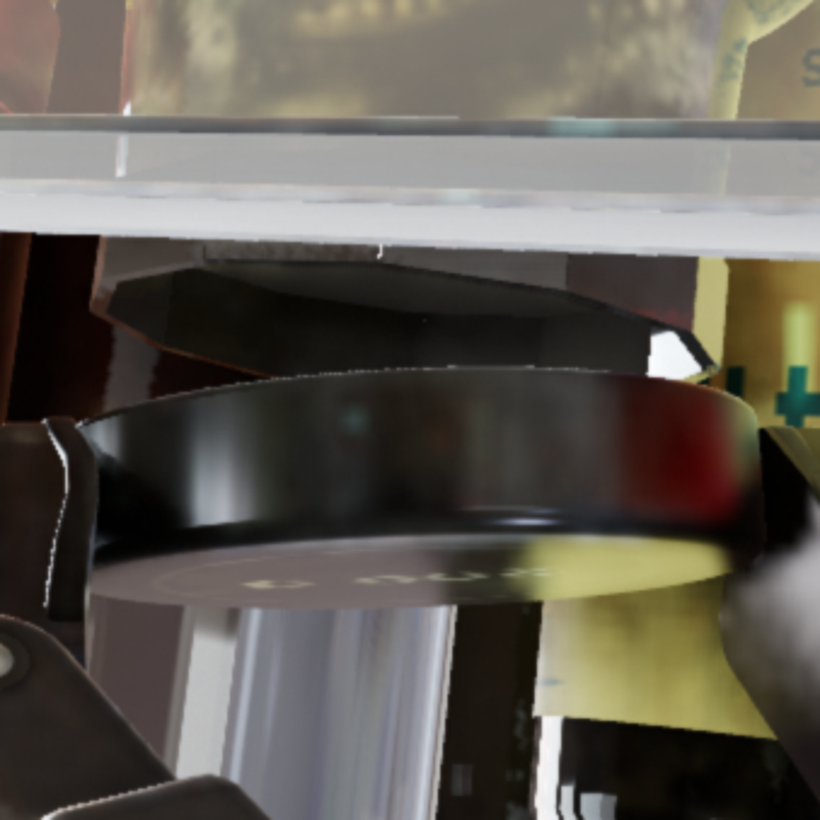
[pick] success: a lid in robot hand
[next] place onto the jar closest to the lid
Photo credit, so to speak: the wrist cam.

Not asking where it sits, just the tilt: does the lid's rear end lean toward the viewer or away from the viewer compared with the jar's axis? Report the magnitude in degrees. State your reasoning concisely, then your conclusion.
If it were straight, the lid would be seen about 81° from end-on
It's seen about 80° from end-on
Its rear end leans 81 - 80 = 1° toward the viewer, so its leading end points away from the viewer
So: 1° toward

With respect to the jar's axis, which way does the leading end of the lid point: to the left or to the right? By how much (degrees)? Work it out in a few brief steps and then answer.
Leading end at (391, 438)
10 mm back along its center line: (398, 554)
If it were straight, that would be at (377, 553)
The difference has a component of 20.9 px to the right
At about 12.03 px/mm, that's 20.9 / 12.03 = 1.7 mm
Its rear end leans asin(1.7 / 10) = 10° that way, so its leading end points to the left
So: 10° left

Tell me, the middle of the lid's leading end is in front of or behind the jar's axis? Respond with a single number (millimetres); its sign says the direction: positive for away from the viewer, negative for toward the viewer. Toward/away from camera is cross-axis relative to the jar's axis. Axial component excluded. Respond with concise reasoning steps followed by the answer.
Leading end at (391, 438), jar at (391, 343)
Gap along the axis ≈ 7.4 mm
Pushed straight on, it lands at (401, 354)
Its miss has a component of 10.2 px away from the viewer
Scale that way ≈ 2.37 px/mm
Offset = 10.2 / 2.37 = 4.3 mm
So: 4.3
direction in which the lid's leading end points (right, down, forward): [-0.01, -0.97, 0.24]
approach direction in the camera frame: [0.16, -0.97, 0.19]
